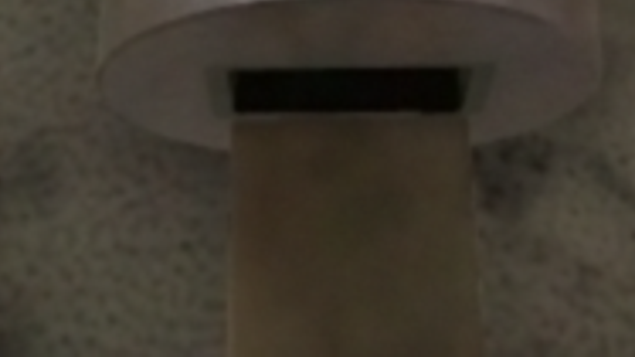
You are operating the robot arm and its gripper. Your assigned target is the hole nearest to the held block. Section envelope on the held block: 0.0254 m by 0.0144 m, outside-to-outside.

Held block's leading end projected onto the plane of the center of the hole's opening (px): [349, 83]
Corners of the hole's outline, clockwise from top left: [226, 69], [474, 66], [462, 110], [233, 114]
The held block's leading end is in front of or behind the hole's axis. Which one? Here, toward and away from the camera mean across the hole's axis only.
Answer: In front
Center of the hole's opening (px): [348, 91]
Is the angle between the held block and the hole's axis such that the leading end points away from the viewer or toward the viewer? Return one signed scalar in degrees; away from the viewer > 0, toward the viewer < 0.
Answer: 0.7
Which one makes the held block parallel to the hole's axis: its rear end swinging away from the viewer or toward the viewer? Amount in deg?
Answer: 0.7° away
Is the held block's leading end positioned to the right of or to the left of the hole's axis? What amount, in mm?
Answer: 0.0 mm
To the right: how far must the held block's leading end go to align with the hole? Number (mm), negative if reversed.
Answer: 0.0
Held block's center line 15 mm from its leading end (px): [354, 275]
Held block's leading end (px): [350, 133]
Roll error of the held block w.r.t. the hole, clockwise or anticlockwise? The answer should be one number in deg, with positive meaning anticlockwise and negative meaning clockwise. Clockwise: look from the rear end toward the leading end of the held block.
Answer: 2.2
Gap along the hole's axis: 5.7 mm
